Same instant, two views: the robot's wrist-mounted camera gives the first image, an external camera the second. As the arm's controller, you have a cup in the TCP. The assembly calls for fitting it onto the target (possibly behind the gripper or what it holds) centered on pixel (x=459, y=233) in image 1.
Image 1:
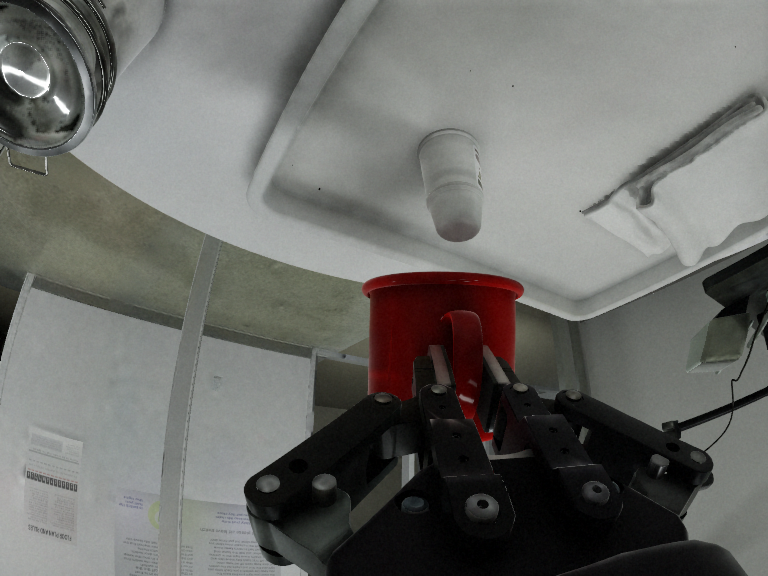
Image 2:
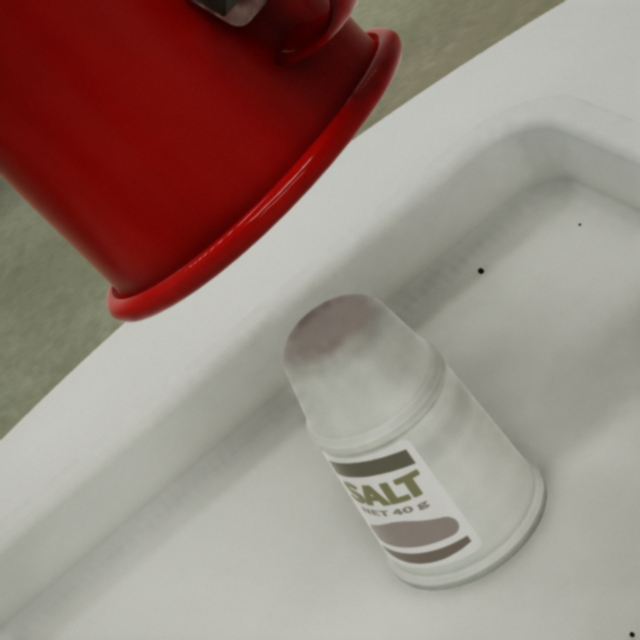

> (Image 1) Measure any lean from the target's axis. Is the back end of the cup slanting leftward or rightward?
It slants leftward.

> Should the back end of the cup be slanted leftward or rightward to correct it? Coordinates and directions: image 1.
It should be slanted rightward.

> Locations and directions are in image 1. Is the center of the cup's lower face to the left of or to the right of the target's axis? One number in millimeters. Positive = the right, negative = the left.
-12

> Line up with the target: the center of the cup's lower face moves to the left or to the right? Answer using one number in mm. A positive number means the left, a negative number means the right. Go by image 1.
-12

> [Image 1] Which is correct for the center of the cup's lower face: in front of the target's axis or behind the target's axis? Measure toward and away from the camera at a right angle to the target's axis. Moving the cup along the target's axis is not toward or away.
behind

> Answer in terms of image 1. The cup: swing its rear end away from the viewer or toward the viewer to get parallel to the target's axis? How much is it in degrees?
toward, 16°

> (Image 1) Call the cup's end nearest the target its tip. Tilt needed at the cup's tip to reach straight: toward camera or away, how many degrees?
Away, 16°
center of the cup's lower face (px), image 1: (442,286)
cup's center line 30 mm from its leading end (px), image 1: (442,339)
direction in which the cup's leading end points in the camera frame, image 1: [0.03, -0.98, 0.17]
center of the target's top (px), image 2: (325,324)
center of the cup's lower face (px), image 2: (261,181)
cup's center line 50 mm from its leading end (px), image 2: (106,25)
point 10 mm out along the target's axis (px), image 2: (304,294)
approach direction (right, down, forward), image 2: [0.50, 0.71, 0.49]
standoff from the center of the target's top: 35 mm
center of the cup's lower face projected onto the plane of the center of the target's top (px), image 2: (336,291)
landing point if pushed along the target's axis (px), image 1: (439,235)

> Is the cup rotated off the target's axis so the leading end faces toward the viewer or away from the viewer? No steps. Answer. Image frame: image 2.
toward
